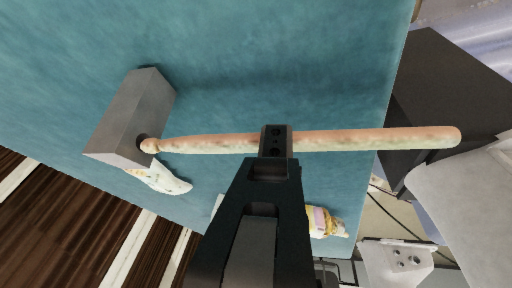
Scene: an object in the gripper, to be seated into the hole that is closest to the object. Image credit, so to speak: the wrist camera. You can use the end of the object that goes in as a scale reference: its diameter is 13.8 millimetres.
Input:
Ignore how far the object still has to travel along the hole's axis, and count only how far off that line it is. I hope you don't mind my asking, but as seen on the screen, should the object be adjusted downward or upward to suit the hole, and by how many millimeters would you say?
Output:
Upward, 3.0 mm
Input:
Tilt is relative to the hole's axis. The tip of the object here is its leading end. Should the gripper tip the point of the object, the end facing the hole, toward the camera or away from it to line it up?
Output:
Away from it
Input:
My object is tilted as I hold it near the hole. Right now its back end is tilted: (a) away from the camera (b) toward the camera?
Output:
a
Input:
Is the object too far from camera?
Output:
No
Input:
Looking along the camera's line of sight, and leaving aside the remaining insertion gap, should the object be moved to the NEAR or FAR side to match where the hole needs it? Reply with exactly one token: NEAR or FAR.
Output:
FAR
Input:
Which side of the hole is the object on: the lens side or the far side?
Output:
the lens side
